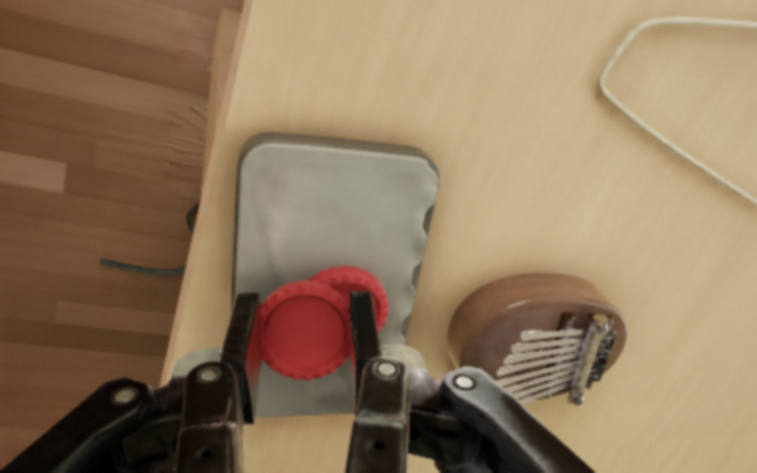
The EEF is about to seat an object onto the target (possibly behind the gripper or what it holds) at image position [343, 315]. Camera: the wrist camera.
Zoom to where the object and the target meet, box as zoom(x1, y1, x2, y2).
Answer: zoom(170, 180, 430, 440)
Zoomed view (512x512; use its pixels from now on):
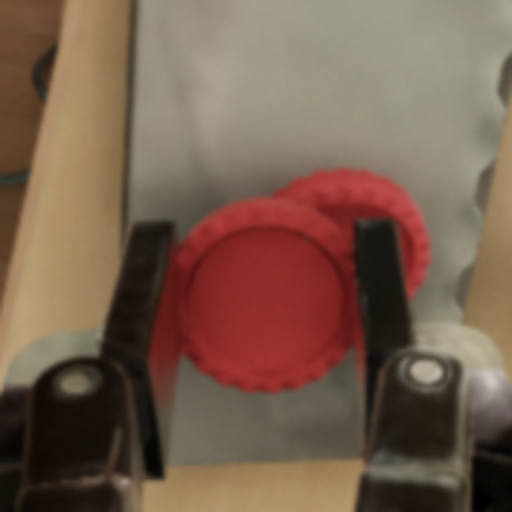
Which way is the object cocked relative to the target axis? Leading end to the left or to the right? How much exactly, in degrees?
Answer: Right, 4.8 degrees
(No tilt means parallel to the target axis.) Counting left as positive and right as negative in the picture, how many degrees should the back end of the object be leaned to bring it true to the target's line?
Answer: -4.8°
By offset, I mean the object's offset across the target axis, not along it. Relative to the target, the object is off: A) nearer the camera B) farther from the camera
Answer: A
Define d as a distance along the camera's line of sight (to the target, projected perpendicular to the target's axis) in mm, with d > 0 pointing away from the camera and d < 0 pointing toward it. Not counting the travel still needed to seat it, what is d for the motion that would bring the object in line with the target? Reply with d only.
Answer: 3.2
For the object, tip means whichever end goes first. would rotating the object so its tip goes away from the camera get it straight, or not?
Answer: no
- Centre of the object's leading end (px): (267, 288)
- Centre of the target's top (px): (340, 266)
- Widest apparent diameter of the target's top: 187 px
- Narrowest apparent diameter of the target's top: 146 px
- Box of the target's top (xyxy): [246, 187, 430, 338]
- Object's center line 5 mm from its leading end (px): (266, 300)
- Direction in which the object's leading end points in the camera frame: [-0.08, -0.23, 0.97]
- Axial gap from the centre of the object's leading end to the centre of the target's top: 5.3 mm
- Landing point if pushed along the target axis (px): (263, 268)
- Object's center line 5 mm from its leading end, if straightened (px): (270, 307)
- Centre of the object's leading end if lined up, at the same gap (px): (345, 285)
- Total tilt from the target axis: 18.4 degrees
